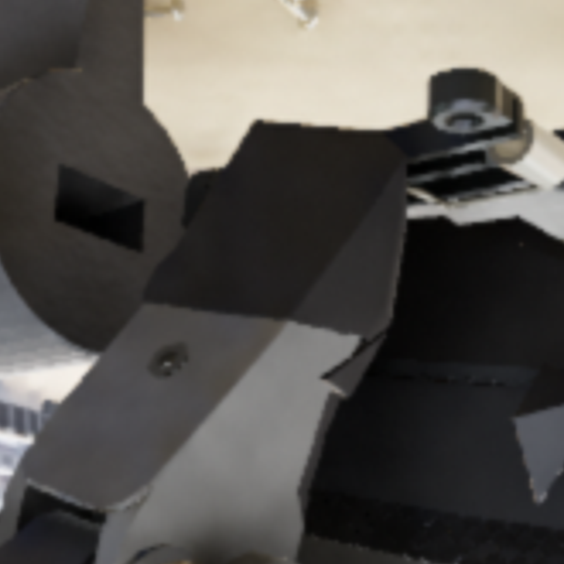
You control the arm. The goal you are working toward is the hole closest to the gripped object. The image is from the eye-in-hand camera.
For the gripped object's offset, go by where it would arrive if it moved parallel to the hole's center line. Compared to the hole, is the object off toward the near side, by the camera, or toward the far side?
Toward the far side, 2 mm.

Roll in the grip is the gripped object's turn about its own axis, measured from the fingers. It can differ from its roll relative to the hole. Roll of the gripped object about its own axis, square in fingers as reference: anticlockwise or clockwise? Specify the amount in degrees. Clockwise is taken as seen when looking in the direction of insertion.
Anticlockwise, 6.8 degrees

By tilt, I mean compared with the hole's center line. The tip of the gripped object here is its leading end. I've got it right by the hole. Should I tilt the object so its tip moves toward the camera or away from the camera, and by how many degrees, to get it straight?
Tip toward the camera, 3.6°

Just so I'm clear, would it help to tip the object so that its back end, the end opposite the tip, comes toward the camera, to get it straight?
No

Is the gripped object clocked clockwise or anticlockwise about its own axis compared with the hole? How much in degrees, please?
Anticlockwise, 1.1 degrees

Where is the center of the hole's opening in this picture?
[101, 209]

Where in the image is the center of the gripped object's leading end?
[222, 215]

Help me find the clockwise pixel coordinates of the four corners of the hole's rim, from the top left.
[59, 162], [145, 199], [142, 253], [54, 219]

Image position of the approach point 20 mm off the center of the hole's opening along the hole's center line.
[205, 175]

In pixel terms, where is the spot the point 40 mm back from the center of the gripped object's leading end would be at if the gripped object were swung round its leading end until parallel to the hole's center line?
[487, 130]

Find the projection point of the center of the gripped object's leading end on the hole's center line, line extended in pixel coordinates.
[198, 178]

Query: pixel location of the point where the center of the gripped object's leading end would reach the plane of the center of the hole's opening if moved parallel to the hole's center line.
[124, 243]
